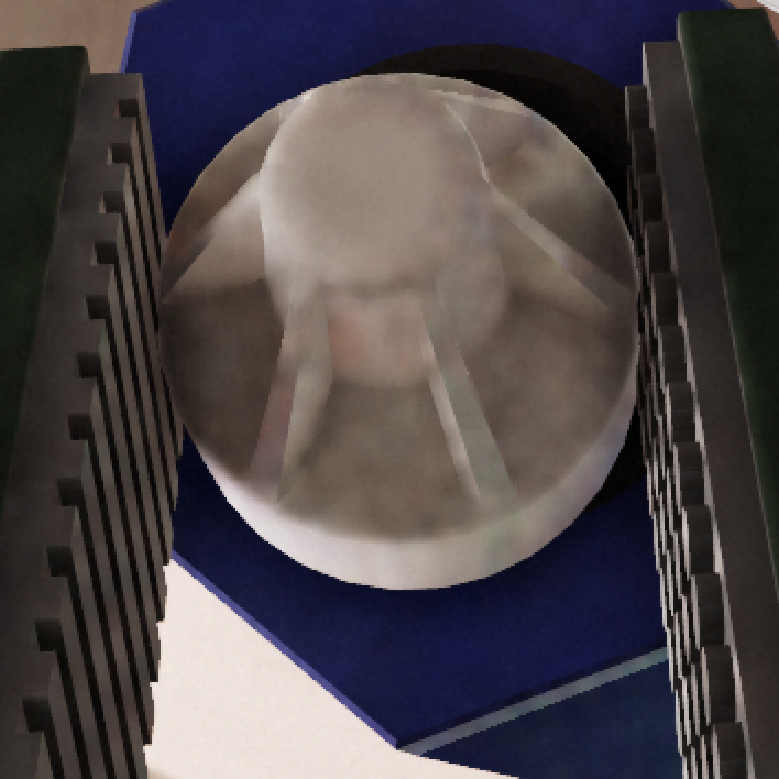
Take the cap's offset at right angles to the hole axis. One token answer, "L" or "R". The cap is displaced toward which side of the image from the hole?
L

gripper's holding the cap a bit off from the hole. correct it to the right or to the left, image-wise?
to the right

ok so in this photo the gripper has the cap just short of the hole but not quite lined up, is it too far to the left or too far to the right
too far to the left

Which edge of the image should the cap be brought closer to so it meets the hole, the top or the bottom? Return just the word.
top

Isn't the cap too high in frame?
No

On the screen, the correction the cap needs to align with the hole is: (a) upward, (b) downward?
(a) upward

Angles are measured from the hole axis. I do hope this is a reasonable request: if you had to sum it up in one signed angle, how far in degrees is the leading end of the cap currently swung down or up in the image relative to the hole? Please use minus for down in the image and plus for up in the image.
-3°
